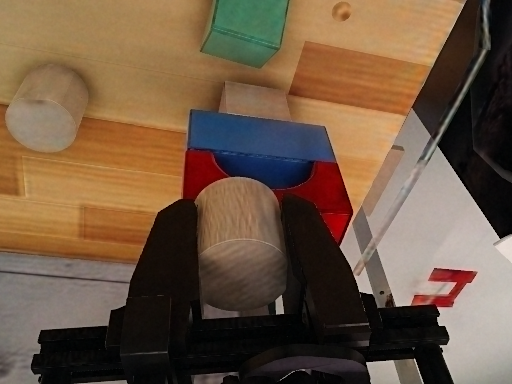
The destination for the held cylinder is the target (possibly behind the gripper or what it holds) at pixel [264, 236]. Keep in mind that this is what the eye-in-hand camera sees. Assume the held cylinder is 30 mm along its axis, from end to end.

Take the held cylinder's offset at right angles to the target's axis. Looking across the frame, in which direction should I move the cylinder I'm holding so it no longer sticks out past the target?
To the right.

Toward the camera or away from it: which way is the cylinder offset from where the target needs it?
Toward

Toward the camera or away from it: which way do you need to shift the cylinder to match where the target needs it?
Away

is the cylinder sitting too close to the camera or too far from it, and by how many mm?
too close to the camera, 20.1 mm

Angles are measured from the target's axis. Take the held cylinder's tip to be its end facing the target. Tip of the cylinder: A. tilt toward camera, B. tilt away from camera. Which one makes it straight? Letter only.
A
